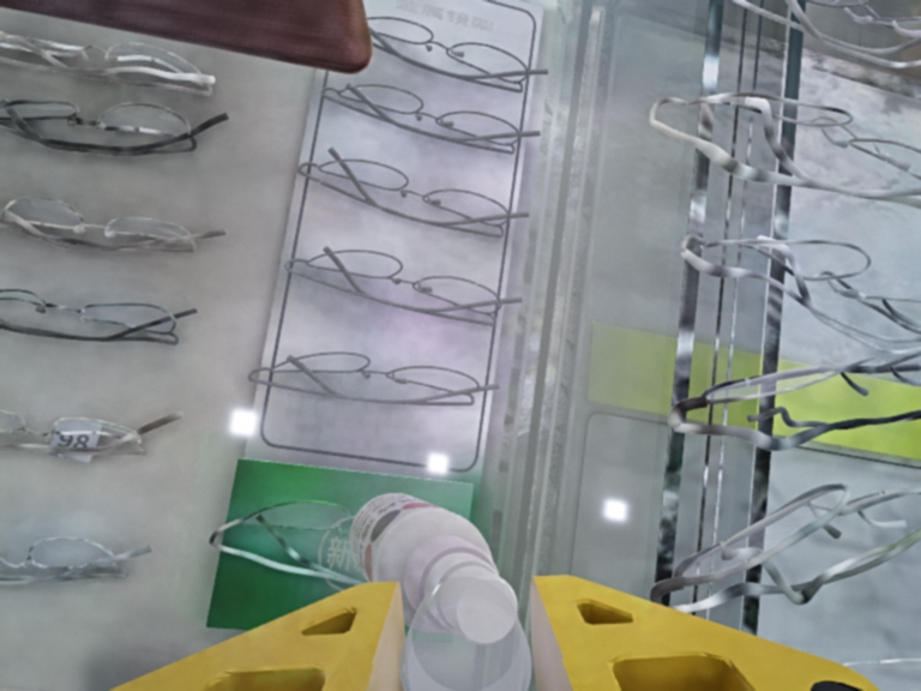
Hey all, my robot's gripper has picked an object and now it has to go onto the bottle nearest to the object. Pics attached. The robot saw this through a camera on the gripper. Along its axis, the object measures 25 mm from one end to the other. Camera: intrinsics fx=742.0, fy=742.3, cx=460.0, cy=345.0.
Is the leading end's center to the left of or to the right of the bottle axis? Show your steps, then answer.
Leading end at (465, 633), bottle at (486, 610)
Gap along the axis ≈ 23.5 mm
Pushed straight on, it lands at (435, 602)
Its miss has a component of 51.6 px left
Scale that way ≈ 5.32 px/mm
Offset = 51.6 / 5.32 = 9.7 mm
Final answer: left
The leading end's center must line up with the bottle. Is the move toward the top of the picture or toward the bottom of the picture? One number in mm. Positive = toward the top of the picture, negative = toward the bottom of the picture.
-2.0
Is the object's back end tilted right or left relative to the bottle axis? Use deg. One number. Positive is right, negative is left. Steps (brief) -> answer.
Leading end at (465, 633)
20 mm back along its center line: (465, 659)
If it were straight, that would be at (503, 671)
The difference has a component of 36.6 px left
At about 7.74 px/mm, that's 36.6 / 7.74 = 4.7 mm
Its back end leans asin(4.7 / 20) = 14° that way, so its leading end points right
Final answer: -14
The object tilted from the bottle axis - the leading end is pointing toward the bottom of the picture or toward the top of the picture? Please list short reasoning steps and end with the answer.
Leading end at (465, 633)
20 mm back along its center line: (465, 659)
If it were straight, that would be at (503, 671)
The difference has a component of 13.7 px toward the top of the picture
At about 8.39 px/mm, that's 13.7 / 8.39 = 1.6 mm
Its back end leans asin(1.6 / 20) = 5° that way, so its leading end points toward the bottom of the picture
Final answer: down
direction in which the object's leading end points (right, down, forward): [0.01, 0.22, 0.98]
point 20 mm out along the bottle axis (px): (520, 637)
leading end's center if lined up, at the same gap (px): (527, 643)
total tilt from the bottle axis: 14 degrees
